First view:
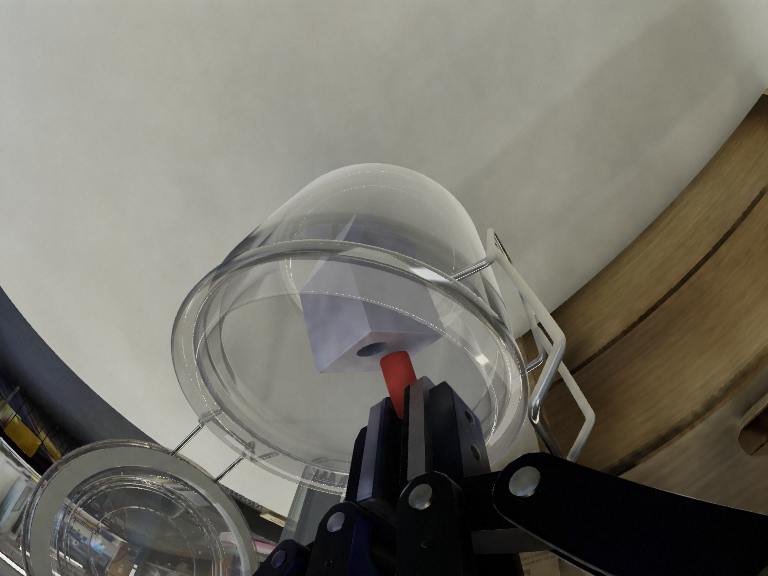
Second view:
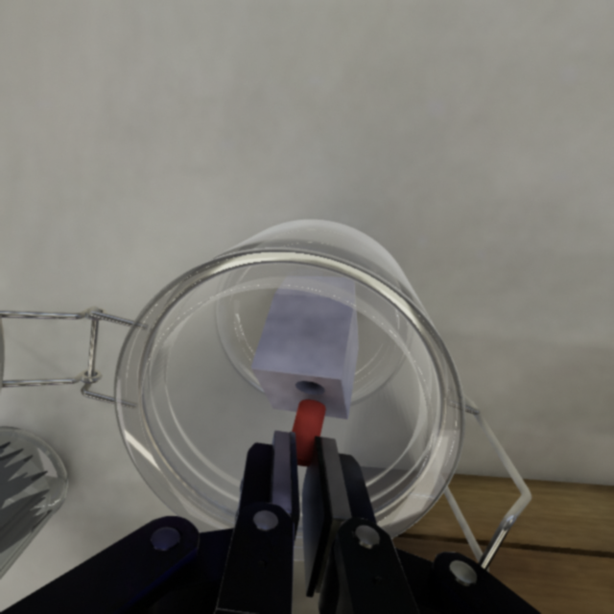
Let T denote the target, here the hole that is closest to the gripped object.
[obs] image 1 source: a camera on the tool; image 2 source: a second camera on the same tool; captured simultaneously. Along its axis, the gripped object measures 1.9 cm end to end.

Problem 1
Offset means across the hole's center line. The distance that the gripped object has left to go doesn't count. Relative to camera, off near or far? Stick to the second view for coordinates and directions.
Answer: Far

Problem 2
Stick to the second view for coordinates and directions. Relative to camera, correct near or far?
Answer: Near

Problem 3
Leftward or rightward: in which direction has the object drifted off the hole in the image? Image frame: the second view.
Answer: Rightward

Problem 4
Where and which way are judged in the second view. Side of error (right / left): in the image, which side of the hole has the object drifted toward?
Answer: Right
